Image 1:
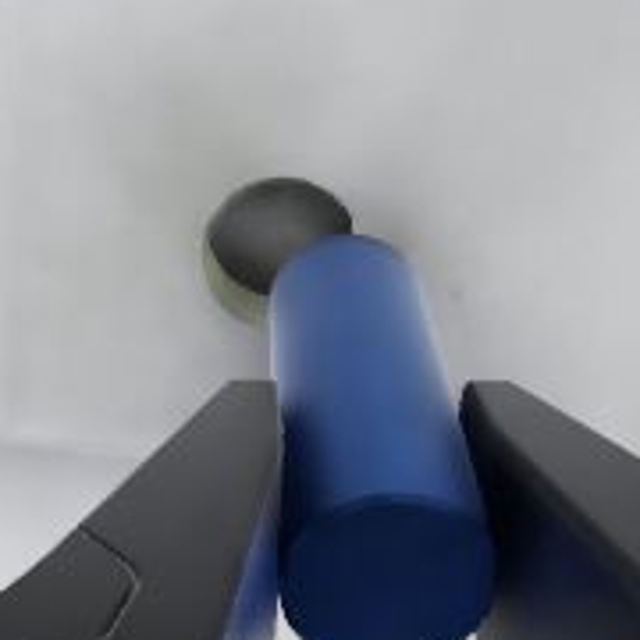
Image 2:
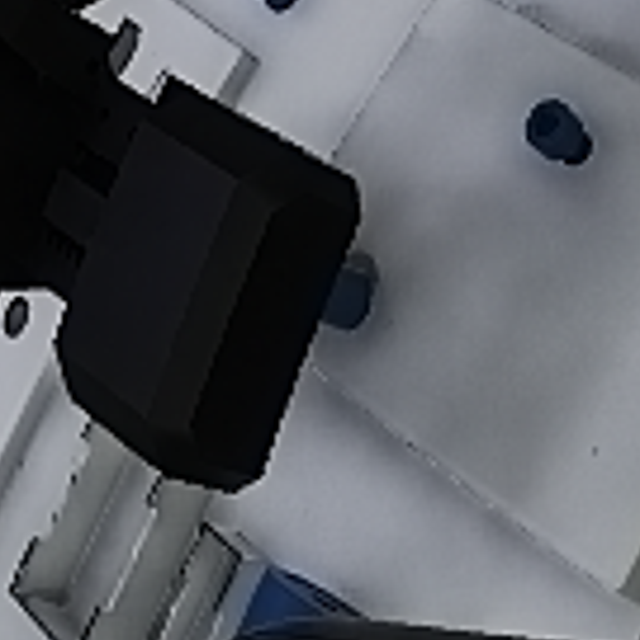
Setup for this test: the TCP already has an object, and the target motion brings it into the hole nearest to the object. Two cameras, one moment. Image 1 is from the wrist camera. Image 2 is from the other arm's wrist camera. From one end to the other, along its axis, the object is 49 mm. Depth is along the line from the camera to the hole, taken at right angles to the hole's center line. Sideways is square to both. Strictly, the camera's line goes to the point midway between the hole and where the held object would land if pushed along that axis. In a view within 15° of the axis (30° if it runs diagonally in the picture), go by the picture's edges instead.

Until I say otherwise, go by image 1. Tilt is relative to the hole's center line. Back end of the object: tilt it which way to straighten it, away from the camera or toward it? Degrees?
Toward the camera, 8°
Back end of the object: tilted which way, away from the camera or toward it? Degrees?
Away from the camera, 8°
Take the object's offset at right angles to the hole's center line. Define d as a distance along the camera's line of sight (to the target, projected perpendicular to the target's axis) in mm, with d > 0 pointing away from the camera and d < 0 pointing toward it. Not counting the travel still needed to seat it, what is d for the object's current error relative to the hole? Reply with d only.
5.1
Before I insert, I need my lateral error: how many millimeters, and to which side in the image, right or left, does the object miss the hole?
5.7 mm, right
